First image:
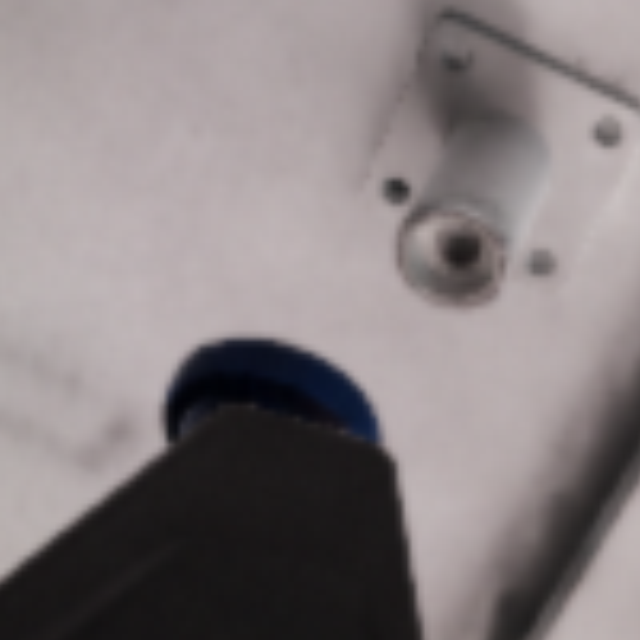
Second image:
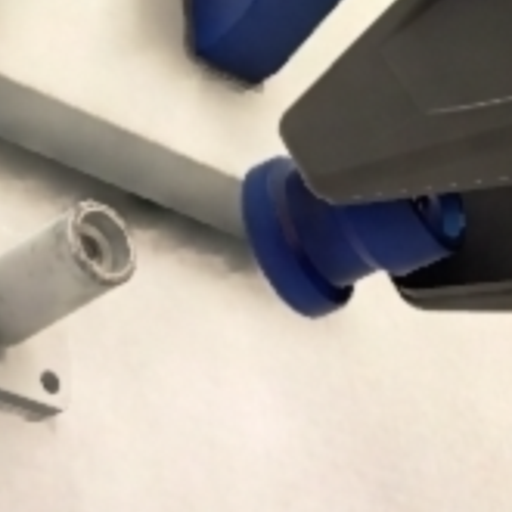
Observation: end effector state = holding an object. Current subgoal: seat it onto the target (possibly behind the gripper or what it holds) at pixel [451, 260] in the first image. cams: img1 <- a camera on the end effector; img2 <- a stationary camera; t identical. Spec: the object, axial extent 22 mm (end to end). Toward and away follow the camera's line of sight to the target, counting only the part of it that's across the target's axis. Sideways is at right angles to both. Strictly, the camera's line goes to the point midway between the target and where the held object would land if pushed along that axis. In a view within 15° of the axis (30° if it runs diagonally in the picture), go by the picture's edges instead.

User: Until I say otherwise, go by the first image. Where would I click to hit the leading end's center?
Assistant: (278, 410)

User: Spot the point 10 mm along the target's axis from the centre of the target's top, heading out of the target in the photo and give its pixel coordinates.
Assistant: (416, 332)

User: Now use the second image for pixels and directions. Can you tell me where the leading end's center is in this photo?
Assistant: (282, 243)

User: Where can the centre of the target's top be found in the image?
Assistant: (104, 241)

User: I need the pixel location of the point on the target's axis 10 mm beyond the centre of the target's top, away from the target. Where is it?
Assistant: (178, 196)

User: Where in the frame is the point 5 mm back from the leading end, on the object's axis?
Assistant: (331, 221)

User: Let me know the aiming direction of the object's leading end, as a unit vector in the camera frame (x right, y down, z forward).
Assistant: [-0.84, 0.43, 0.34]

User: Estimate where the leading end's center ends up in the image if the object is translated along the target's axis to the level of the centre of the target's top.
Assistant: (154, 316)

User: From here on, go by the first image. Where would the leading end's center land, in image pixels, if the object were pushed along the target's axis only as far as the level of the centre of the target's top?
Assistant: (347, 286)

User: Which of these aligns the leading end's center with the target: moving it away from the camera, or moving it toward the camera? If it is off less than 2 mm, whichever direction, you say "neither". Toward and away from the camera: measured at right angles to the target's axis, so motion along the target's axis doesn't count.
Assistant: Toward

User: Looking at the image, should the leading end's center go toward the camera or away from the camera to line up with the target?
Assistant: Toward

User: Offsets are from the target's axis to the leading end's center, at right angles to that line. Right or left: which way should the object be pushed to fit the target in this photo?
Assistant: It should be pushed to the right.

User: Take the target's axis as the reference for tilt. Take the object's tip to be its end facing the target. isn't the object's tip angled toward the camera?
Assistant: yes

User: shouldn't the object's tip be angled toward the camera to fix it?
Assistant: no

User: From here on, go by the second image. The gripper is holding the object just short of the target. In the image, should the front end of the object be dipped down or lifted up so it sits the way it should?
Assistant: down

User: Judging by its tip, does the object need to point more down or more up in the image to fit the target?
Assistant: down
